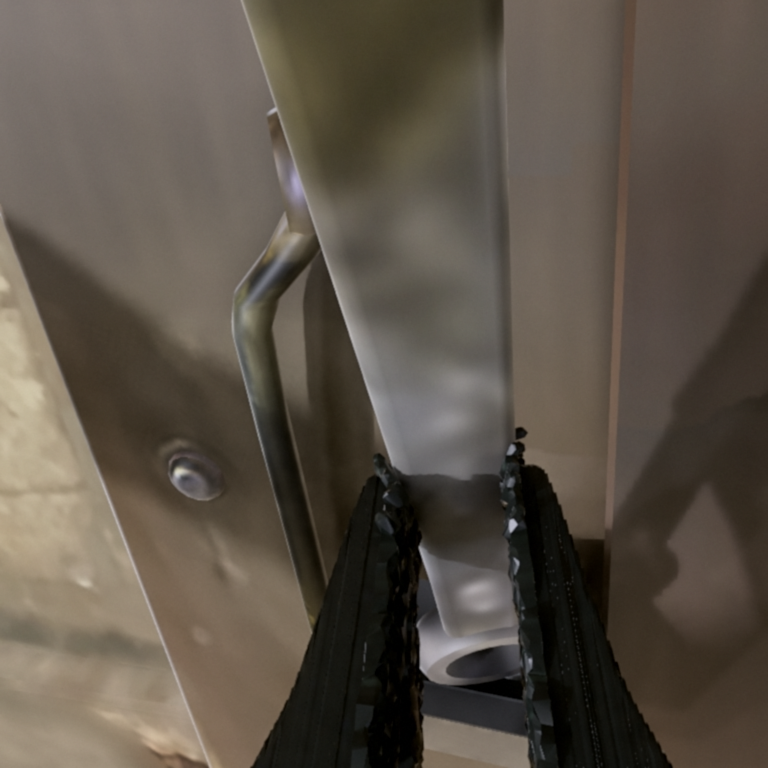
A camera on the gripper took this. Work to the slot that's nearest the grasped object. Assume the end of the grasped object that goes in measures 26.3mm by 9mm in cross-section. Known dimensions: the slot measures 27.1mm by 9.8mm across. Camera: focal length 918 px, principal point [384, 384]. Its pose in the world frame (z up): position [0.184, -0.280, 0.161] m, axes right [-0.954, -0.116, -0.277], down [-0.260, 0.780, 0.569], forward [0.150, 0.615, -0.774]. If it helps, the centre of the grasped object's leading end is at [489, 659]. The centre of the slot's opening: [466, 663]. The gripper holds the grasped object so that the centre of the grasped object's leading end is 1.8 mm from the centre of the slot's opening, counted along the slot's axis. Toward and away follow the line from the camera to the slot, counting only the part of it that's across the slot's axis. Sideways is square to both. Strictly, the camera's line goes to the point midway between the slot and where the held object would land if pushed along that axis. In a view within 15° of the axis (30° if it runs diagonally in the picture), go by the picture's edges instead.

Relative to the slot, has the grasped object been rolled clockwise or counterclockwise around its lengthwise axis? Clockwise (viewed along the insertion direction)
counterclockwise
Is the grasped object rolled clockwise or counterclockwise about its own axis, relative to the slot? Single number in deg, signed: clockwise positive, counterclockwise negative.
-24
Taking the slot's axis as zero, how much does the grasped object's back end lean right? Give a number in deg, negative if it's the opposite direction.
3
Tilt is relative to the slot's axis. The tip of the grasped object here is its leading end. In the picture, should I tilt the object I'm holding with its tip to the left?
No
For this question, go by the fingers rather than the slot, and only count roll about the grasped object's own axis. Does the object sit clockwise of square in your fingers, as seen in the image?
No
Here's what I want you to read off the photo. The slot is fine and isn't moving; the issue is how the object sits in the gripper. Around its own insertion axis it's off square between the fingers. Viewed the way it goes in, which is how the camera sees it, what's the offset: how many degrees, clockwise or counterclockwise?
11 degrees counterclockwise
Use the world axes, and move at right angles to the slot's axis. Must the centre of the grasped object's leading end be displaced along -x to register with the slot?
no
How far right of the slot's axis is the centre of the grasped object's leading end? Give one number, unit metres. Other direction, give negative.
0.0045
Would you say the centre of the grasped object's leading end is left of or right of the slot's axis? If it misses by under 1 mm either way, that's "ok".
right
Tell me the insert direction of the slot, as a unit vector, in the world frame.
[-0.21, 0.89, -0.40]
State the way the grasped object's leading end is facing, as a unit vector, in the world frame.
[-0.16, 0.91, -0.37]
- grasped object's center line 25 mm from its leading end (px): [481, 616]
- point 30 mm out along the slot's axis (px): [443, 616]
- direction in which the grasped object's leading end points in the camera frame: [0.15, 0.55, 0.82]
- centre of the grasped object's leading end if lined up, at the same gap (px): [465, 661]
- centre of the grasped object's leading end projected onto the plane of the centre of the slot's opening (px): [490, 661]
